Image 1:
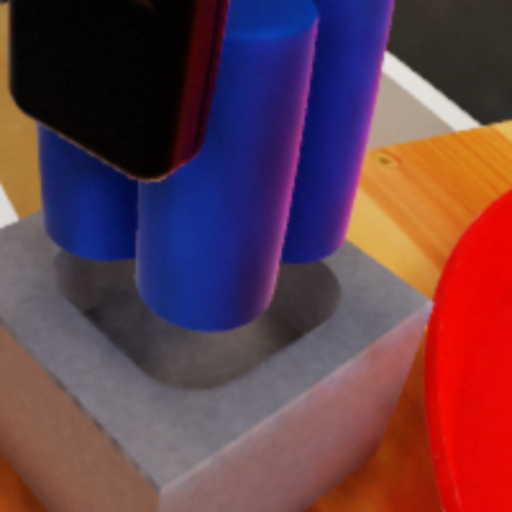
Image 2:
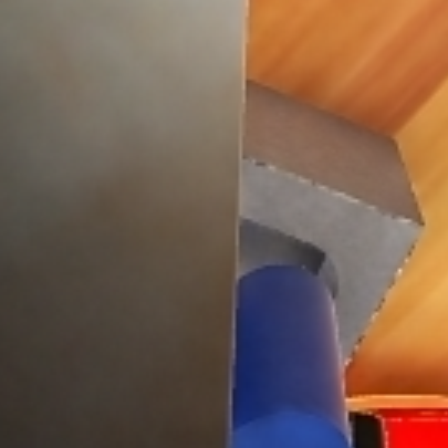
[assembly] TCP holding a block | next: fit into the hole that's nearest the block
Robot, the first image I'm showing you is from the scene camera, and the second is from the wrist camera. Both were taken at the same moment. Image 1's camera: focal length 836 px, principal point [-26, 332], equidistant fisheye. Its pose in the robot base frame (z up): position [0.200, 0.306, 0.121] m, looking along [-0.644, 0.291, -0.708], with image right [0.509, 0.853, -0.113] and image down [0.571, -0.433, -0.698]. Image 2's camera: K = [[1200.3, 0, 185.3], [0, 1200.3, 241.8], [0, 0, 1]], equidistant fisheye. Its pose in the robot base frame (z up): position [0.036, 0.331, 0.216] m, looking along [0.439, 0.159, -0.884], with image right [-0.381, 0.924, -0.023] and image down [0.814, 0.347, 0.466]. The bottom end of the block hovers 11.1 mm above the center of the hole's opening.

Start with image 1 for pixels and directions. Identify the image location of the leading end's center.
[196, 219]
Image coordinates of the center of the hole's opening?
[196, 277]
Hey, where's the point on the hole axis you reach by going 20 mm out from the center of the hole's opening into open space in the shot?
[205, 165]
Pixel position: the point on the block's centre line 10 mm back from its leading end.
[201, 161]
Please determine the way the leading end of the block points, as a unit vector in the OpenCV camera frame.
[0.10, 0.68, 0.72]
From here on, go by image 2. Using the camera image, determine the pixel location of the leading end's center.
[211, 342]
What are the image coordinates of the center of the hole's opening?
[215, 310]
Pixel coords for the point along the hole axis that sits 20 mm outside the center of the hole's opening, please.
[215, 375]
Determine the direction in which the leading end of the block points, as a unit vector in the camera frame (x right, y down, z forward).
[0.03, -0.48, 0.87]
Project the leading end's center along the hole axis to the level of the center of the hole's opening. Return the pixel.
[211, 307]
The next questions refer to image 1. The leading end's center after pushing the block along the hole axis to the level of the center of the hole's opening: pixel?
[191, 279]
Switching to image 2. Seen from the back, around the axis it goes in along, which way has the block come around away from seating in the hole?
Counterclockwise
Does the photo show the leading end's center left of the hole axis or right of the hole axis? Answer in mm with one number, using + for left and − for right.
0.7
